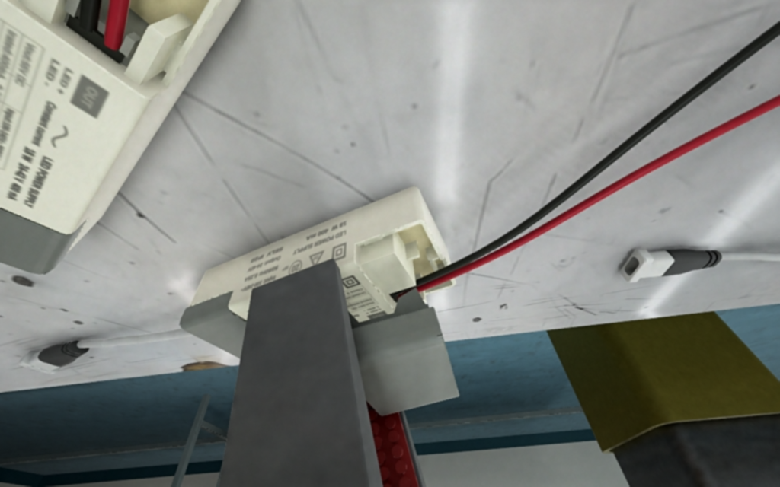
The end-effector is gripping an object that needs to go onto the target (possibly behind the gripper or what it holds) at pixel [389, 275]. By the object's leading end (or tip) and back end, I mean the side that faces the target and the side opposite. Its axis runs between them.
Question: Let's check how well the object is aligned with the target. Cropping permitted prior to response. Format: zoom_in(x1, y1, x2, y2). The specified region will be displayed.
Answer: zoom_in(260, 190, 510, 440)
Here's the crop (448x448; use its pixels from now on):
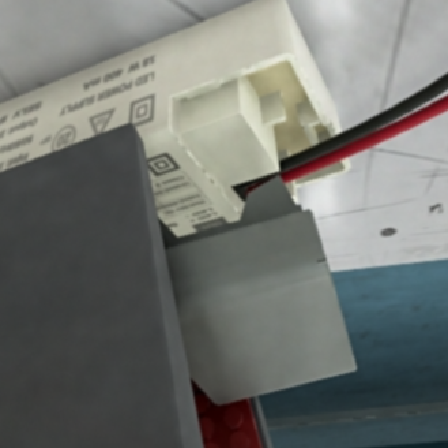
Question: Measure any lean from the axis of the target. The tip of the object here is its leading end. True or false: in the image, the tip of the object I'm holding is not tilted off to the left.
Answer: False
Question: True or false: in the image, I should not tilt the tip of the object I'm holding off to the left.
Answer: True
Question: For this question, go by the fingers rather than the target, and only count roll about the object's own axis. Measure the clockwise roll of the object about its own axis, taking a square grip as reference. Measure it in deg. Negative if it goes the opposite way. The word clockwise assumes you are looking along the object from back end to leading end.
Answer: -0.3
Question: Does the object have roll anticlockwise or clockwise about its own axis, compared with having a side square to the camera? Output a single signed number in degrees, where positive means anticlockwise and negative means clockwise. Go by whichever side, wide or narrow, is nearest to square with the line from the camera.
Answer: 9.0
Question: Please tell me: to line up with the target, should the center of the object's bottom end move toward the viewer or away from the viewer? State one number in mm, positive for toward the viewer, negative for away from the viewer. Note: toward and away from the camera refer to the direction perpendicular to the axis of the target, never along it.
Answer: 1
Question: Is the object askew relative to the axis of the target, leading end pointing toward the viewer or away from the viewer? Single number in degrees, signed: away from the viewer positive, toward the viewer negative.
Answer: 1.7
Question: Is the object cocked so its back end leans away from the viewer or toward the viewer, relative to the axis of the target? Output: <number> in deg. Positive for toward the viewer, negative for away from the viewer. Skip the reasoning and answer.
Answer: 1.7
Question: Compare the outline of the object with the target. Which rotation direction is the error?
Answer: Clockwise
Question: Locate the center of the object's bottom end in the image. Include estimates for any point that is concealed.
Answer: [237, 250]
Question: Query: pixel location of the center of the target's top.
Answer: [232, 153]
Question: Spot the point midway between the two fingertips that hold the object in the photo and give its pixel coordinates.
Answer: [129, 252]
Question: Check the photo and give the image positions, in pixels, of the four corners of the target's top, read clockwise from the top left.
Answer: [178, 134], [240, 111], [281, 170], [224, 189]
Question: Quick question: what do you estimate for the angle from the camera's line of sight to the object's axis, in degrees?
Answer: 59.5
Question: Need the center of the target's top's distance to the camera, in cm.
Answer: 10.7 cm
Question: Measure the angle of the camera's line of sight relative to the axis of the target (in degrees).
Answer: 51.2
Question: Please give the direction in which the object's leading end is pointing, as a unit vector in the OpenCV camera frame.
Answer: [-0.15, -0.68, 0.72]
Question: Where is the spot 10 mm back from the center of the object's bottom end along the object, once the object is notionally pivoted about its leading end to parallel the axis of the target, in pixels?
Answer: [241, 308]
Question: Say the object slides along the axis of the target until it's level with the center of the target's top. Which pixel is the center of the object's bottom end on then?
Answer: [231, 155]
